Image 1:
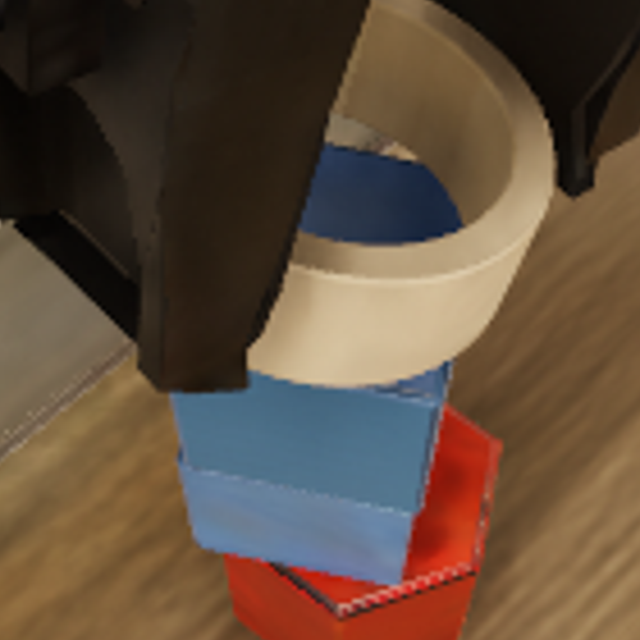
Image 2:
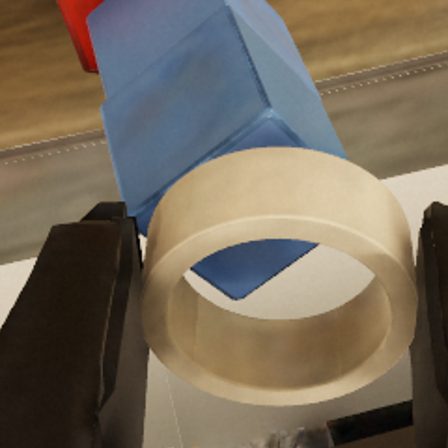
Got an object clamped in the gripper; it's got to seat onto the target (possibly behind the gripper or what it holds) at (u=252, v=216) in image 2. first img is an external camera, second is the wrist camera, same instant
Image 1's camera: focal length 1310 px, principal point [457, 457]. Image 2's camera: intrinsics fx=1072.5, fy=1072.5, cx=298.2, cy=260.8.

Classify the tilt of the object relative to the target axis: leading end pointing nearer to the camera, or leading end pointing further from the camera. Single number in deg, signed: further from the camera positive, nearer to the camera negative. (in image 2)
4.5
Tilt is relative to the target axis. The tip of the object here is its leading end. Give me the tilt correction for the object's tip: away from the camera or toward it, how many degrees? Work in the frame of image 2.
Toward the camera, 4.5°
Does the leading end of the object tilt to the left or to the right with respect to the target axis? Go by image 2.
right
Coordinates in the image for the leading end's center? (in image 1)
[310, 222]
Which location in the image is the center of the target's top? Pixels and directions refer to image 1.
[329, 254]
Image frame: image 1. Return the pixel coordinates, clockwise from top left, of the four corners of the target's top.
[226, 115], [492, 172], [442, 406], [149, 344]
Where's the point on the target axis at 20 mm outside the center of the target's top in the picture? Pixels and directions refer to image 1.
[331, 132]
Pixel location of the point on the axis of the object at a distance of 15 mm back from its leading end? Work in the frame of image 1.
[343, 108]
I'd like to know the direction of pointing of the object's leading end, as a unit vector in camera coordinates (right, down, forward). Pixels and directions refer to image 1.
[-0.29, 0.54, 0.79]
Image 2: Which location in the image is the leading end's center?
[279, 247]
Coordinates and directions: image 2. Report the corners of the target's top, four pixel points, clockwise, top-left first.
[120, 224], [271, 108], [375, 209], [237, 307]
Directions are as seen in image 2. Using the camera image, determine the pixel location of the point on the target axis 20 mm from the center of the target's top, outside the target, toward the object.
[285, 307]
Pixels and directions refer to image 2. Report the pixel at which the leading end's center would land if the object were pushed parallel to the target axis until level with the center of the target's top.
[267, 215]
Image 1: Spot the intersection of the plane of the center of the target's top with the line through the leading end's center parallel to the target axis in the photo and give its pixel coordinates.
[310, 264]
